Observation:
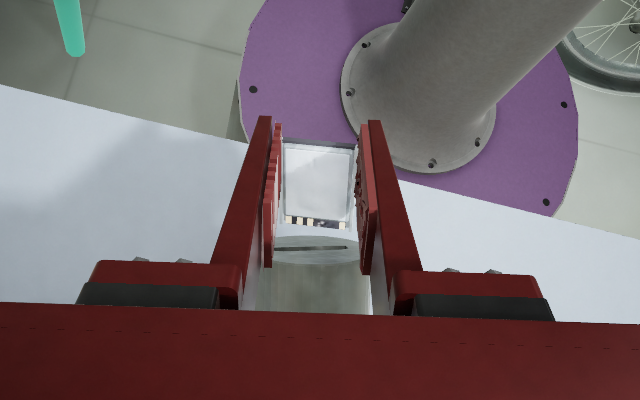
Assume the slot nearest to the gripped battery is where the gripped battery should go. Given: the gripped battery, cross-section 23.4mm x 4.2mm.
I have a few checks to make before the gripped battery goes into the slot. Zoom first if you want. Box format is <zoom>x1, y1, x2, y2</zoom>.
<zoom>220, 90, 400, 270</zoom>
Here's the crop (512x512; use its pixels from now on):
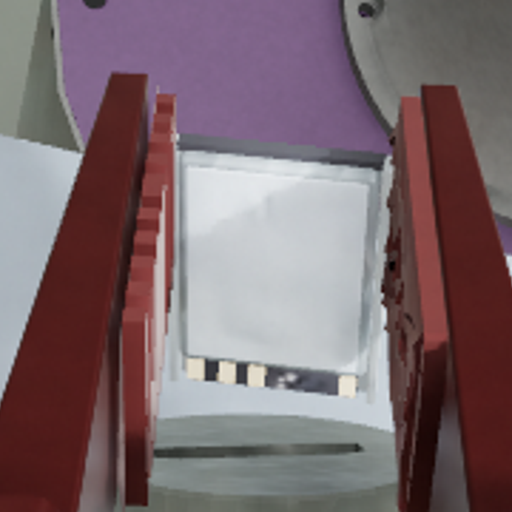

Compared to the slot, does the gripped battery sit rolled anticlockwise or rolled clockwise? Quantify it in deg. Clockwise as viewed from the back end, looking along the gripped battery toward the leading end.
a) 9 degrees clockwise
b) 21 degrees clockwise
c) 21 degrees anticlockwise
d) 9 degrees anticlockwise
b

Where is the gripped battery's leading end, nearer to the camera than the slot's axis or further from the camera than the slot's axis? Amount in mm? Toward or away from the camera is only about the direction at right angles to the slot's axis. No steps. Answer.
nearer, 0.3 mm

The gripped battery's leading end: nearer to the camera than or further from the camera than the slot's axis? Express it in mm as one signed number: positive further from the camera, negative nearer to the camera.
-0.3

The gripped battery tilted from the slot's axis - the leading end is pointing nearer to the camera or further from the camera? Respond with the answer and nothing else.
further

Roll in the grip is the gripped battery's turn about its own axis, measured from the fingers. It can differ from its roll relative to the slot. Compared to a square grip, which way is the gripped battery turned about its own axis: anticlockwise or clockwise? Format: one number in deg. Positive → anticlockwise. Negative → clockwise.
-8

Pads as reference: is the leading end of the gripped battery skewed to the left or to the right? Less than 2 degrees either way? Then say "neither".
neither

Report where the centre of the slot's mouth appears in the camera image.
[258, 450]

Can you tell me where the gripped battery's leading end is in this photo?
[273, 386]

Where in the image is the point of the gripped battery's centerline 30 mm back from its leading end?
[280, 158]

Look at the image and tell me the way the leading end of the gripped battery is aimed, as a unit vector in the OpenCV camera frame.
[-0.03, 0.81, 0.59]

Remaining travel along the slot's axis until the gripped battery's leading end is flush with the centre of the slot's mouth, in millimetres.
7.5 mm

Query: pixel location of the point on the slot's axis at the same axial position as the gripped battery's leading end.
[259, 386]

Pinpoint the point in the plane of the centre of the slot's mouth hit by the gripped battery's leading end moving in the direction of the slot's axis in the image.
[271, 451]
